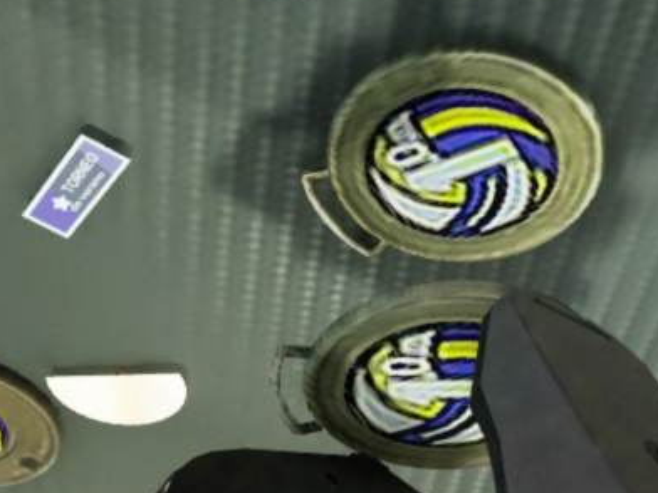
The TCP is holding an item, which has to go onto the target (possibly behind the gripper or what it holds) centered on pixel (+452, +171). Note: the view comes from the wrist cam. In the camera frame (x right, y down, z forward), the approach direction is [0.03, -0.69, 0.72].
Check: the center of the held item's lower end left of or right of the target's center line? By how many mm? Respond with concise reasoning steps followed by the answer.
Leading end at x=437, y=377, target at x=452, y=171
Gap along the axis ≈ 29.6 mm
Pushed straight on, it lands at x=439, y=223
Its miss has a component of 12.3 px left
Scale that way ≈ 6.85 px/mm
Offset = 12.3 / 6.85 = 1.8 mm
Answer: 1.8 mm left
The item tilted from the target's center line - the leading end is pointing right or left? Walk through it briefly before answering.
Leading end at x=437, y=377
10 mm back along its center line: x=441, y=442
If it were straight, that would be at x=436, y=439
The difference has a component of 4.8 px right
At about 8.02 px/mm, that's 4.8 / 8.02 = 0.6 mm
Its back end leans asin(0.6 / 10) = 3° that way, so its leading end points left
Answer: Left
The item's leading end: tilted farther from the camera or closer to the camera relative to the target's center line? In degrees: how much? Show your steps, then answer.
Leading end at x=437, y=377
10 mm back along its center line: x=441, y=442
If it were straight, that would be at x=436, y=439
The difference has a component of 2.9 px farther from the camera
At about 4.82 px/mm, that's 2.9 / 4.82 = 0.6 mm
Its back end leans asin(0.6 / 10) = 3° that way, so its leading end points closer to the camera
Answer: 3° closer
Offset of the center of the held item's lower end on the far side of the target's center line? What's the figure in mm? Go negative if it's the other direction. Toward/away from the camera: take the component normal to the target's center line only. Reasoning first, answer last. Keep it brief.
Leading end at x=437, y=377, target at x=452, y=171
Gap along the axis ≈ 29.6 mm
Pushed straight on, it lands at x=439, y=223
Its miss has a component of 51.7 px farther from the camera
Scale that way ≈ 5.11 px/mm
Offset = 51.7 / 5.11 = 10.1 mm
Answer: 10.1
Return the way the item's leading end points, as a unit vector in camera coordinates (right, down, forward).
[-0.03, -0.73, 0.68]
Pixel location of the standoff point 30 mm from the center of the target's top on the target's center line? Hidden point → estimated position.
x=451, y=328
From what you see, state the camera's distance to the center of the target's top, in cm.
16.8 cm
